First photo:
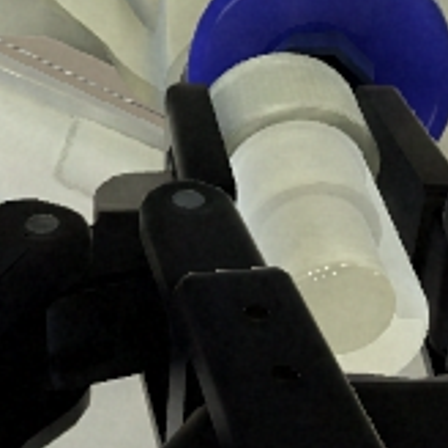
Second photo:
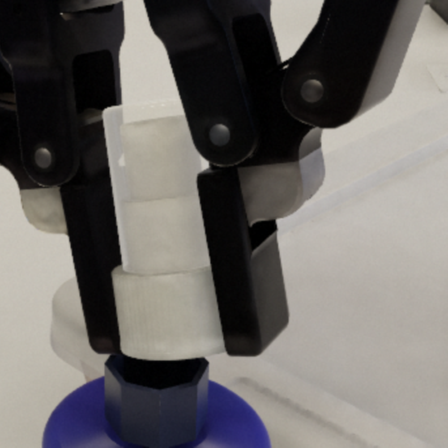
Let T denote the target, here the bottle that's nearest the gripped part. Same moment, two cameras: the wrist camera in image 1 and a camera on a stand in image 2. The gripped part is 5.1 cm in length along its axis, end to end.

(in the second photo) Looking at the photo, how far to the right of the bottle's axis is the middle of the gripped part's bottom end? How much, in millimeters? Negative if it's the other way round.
+6.3
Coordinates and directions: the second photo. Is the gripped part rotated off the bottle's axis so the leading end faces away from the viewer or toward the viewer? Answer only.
toward
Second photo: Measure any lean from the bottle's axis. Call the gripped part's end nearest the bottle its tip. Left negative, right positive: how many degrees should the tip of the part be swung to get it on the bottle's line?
-8.5°
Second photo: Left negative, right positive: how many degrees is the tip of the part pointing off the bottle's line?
8.5°
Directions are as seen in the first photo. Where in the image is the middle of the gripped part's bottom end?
[275, 126]
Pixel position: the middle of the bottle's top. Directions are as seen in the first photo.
[312, 106]
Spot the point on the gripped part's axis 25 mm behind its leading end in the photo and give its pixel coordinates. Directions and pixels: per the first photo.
[303, 212]
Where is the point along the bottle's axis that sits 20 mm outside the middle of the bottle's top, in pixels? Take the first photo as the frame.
[306, 139]
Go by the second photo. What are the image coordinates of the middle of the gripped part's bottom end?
[186, 341]
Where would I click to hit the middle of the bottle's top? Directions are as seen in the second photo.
[156, 362]
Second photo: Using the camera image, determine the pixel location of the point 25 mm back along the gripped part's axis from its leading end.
[171, 225]
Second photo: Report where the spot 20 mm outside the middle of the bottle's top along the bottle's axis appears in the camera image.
[157, 281]
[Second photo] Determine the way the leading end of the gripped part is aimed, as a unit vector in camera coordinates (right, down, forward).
[0.15, 0.98, 0.10]
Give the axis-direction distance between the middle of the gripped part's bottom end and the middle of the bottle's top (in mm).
5.4
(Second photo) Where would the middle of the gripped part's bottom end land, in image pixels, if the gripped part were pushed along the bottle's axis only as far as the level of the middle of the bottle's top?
[186, 363]
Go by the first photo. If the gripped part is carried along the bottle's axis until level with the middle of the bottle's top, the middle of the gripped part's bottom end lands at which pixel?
[278, 117]
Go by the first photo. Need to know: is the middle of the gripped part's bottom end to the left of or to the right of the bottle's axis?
left
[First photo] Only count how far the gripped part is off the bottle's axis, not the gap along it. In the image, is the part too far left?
Yes
